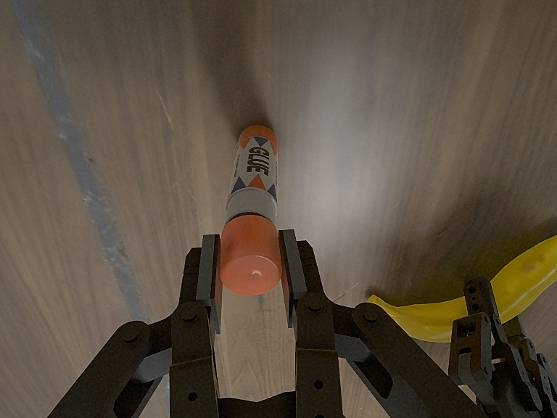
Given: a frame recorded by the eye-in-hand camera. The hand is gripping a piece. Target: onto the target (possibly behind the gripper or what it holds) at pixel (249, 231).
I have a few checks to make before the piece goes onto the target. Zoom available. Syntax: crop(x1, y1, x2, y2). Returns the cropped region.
crop(190, 190, 290, 290)
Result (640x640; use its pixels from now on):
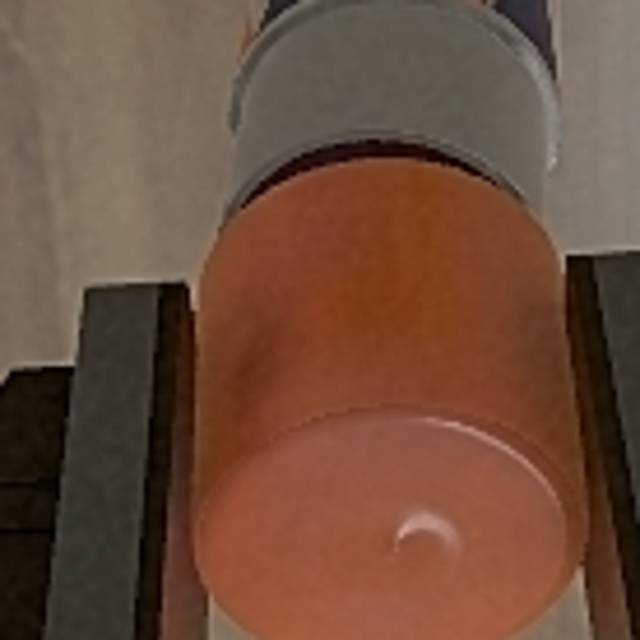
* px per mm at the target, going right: 13.3
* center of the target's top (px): (382, 262)
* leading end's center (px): (382, 302)
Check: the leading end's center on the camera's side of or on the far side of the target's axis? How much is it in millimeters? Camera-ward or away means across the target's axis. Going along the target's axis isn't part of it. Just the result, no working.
far side, 0.4 mm
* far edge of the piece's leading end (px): (369, 435)
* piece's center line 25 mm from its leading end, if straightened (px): (358, 551)
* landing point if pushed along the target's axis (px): (385, 266)
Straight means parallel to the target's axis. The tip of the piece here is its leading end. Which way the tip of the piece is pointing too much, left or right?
It points too much to the left.
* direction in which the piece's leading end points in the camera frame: [-0.09, -0.59, 0.80]
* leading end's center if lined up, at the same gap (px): (378, 297)
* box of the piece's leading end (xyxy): [197, 156, 564, 435]
